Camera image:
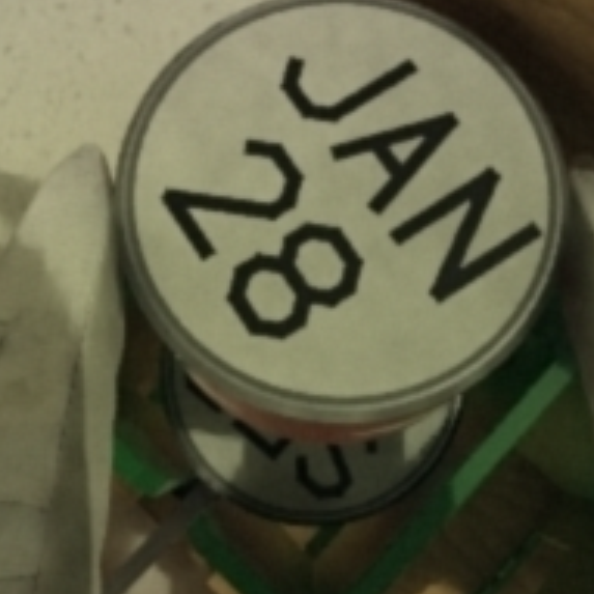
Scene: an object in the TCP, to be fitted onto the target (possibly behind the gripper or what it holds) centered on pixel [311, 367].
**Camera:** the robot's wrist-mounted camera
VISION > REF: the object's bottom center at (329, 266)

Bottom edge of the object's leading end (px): (331, 444)
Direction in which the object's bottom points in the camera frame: [0.01, 0.26, 0.97]

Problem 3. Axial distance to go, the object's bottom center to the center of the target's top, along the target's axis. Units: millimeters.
Can't tell exactly when looking along the axis: roughly 14 to 31 mm. A side view would help.
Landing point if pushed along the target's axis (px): (327, 285)

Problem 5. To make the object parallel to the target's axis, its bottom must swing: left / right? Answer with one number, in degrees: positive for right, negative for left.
1

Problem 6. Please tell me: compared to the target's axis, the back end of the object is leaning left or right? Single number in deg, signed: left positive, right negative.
-1

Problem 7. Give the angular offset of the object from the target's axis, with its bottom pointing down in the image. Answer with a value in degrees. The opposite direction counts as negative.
5

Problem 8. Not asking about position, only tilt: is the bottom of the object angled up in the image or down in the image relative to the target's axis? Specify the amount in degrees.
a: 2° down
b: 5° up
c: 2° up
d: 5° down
d

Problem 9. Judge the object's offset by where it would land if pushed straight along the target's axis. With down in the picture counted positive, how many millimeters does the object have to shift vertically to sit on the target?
14.2 mm

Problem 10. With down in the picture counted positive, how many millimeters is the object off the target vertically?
-14.2 mm
